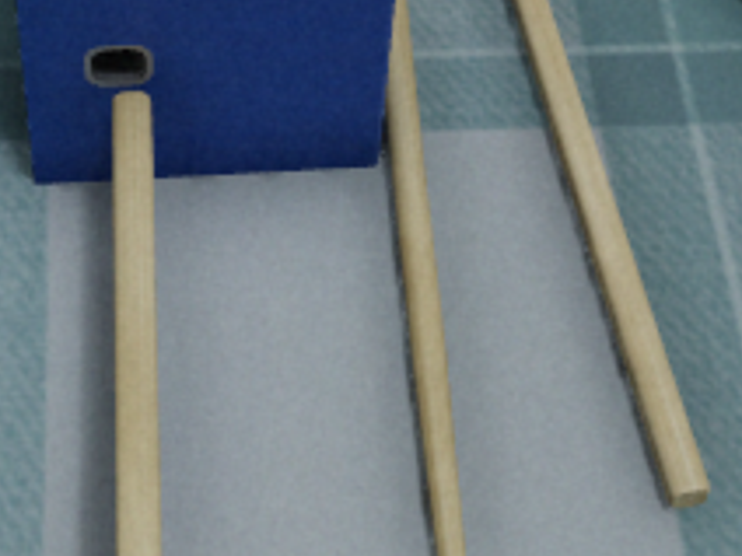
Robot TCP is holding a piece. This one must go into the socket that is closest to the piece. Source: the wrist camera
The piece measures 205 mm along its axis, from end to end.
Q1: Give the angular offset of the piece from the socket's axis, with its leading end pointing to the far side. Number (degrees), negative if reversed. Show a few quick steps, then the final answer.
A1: If it were straight, the piece would be seen about 55° from end-on
It's seen about 48° from end-on
Its rear end leans 55 - 48 = 7° to the near side, so its leading end points to the far side
So: 7
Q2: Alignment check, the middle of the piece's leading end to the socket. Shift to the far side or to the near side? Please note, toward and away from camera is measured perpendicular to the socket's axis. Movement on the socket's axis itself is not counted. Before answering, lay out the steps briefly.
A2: Leading end at (131, 103), socket at (118, 66)
Gap along the axis ≈ 2.4 mm
Pushed straight in, it lands at (131, 88)
Its miss has a component of 22.7 px to the far side
Scale that way ≈ 4.44 px/mm
Offset = 22.7 / 4.44 = 5.1 mm
So: near side
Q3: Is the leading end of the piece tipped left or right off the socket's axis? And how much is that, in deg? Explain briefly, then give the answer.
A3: Leading end at (131, 103)
50 mm back along its center line: (137, 431)
If it were straight, that would be at (146, 457)
The difference has a component of 7.8 px left
At about 8.65 px/mm, that's 7.8 / 8.65 = 0.9 mm
Its rear end leans asin(0.9 / 50) = 1° that way, so its leading end points right
So: 1° right
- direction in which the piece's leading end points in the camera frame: [-0.06, -0.64, 0.77]
